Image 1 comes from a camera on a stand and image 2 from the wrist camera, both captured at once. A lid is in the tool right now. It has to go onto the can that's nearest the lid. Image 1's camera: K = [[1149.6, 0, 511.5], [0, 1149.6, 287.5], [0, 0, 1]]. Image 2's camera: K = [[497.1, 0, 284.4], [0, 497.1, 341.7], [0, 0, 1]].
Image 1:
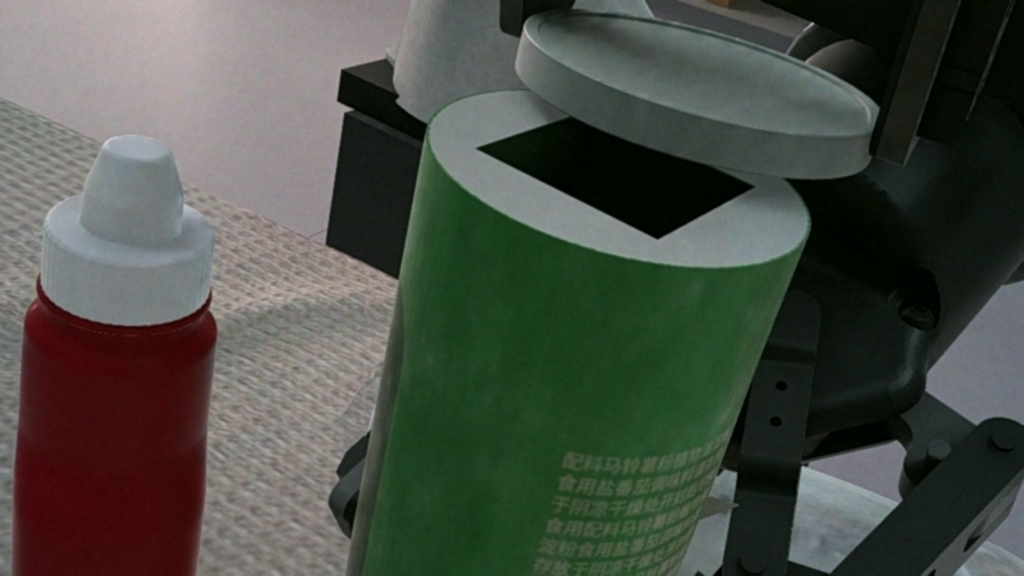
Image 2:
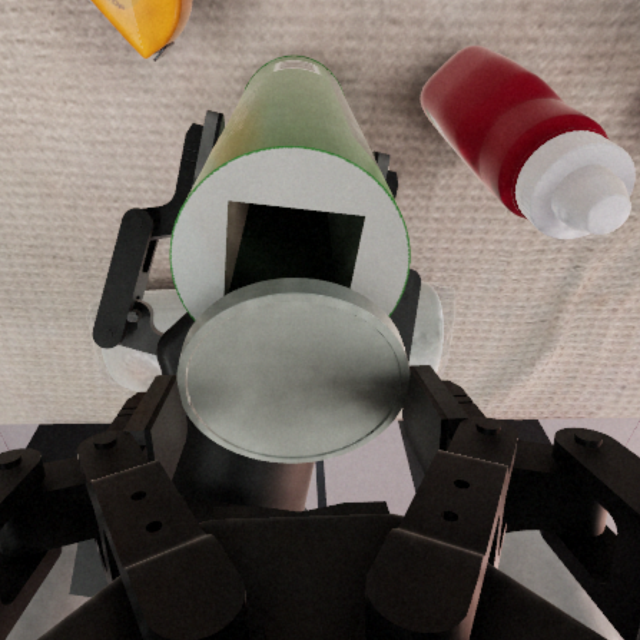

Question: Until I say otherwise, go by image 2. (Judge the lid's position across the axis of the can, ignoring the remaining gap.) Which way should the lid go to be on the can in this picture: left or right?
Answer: left
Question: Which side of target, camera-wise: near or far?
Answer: Far.
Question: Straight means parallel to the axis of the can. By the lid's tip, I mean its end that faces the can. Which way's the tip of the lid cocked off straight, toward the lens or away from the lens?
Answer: Toward
